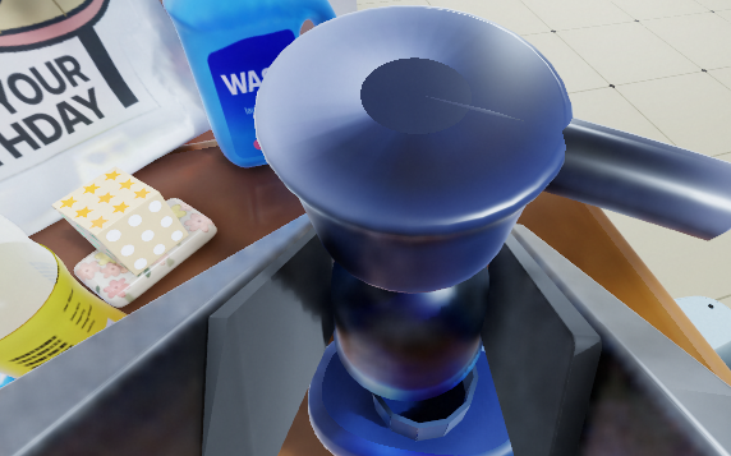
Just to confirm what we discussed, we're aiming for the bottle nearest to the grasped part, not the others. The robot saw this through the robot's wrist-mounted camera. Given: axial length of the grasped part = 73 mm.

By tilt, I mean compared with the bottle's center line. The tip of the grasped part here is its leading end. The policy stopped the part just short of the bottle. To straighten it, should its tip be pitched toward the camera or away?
Its tip should be pitched toward the camera.
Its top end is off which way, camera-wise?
Toward the camera.
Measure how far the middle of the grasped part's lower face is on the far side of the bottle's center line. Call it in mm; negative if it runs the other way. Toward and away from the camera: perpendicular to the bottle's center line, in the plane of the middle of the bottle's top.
+8.1
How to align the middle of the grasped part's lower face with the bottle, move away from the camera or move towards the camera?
Towards
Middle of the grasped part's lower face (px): [409, 323]
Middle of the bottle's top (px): [424, 371]
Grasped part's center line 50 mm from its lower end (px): [412, 216]
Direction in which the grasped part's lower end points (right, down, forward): [-0.03, 0.45, 0.89]
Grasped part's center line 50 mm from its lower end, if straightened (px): [416, 187]
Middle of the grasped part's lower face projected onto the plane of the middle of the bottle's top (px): [408, 344]
